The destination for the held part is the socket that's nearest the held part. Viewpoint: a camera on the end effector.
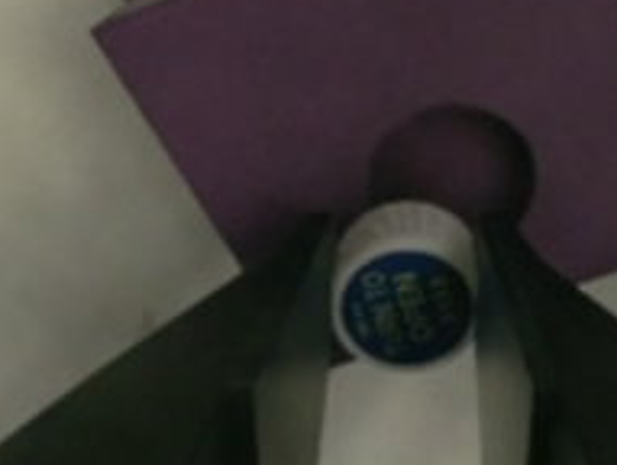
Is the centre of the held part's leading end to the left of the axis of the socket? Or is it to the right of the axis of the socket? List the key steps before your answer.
Leading end at [408, 268], socket at [451, 183]
Gap along the axis ≈ 4.1 mm
Pushed straight in, it lands at [408, 256]
Its miss has a component of 45.5 px left
Scale that way ≈ 4.85 px/mm
Offset = 45.5 / 4.85 = 9.4 mm
So: left

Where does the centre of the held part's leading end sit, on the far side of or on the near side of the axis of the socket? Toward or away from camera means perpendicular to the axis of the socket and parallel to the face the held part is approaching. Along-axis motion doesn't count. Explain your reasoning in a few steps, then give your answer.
Leading end at [408, 268], socket at [451, 183]
Gap along the axis ≈ 4.1 mm
Pushed straight in, it lands at [408, 256]
Its miss has a component of 71.4 px to the far side
Scale that way ≈ 4.15 px/mm
Offset = 71.4 / 4.15 = 17.2 mm
So: far side

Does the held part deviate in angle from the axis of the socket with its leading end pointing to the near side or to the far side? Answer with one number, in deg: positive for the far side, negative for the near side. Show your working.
Leading end at [408, 268]
10 mm back along its center line: [407, 293]
If it were straight, that would be at [407, 297]
The difference has a component of 4.4 px to the near side
At about 4.18 px/mm, that's 4.4 / 4.18 = 1.1 mm
Its rear end leans asin(1.1 / 10) = 6° that way, so its leading end points to the far side
So: 6
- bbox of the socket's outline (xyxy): [366, 104, 536, 254]
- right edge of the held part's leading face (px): [481, 265]
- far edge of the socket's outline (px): [452, 255]
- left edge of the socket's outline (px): [365, 186]
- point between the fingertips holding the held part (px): [406, 274]
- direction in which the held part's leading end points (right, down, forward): [-0.05, -0.35, 0.93]
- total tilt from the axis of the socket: 6 degrees
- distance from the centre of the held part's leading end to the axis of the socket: 19.6 mm
